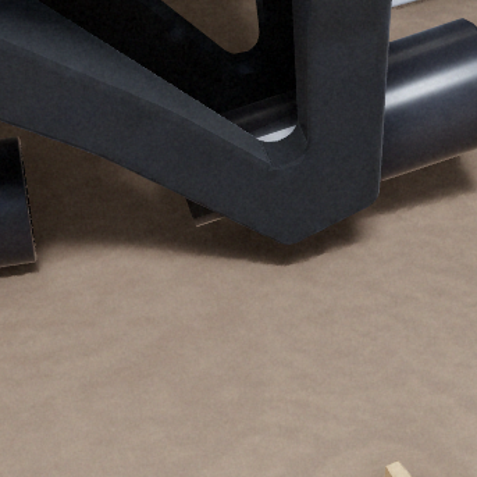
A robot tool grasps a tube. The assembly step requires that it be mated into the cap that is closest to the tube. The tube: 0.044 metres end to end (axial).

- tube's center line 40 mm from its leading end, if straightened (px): (457, 139)
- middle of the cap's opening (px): (28, 198)
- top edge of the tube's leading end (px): (165, 132)
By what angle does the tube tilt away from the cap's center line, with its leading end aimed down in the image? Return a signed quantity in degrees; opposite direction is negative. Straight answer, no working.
10
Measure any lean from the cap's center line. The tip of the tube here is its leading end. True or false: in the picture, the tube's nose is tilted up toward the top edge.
False
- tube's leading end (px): (181, 179)
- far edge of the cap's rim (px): (28, 198)
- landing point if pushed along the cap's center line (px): (27, 201)
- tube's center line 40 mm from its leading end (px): (459, 86)
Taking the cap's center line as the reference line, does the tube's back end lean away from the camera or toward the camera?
toward
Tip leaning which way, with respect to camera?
Away from the camera.
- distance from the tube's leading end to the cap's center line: 5.0 mm
